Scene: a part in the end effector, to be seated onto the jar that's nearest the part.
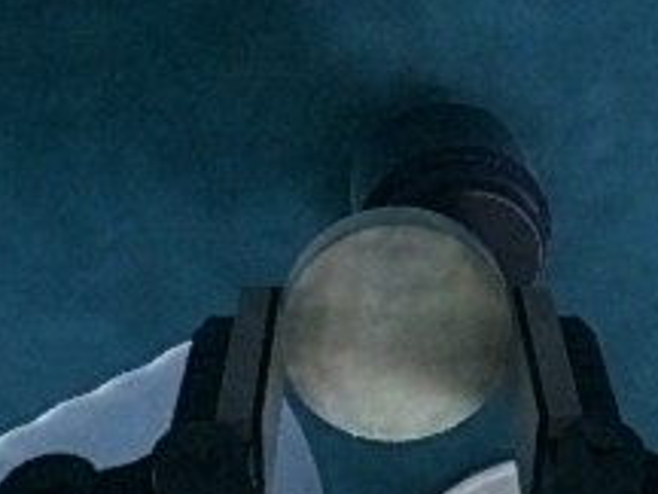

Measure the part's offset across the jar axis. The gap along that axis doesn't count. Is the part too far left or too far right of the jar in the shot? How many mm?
Left, 14.1 mm
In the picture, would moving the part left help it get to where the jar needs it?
No
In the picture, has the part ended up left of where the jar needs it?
Yes
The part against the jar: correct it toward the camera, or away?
away
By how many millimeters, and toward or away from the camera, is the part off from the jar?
5.5 mm toward the camera.
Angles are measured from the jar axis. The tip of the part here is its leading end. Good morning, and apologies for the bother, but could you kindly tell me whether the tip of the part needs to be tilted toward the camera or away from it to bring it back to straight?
Toward
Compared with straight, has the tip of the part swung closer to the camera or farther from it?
farther
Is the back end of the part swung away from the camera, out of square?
No
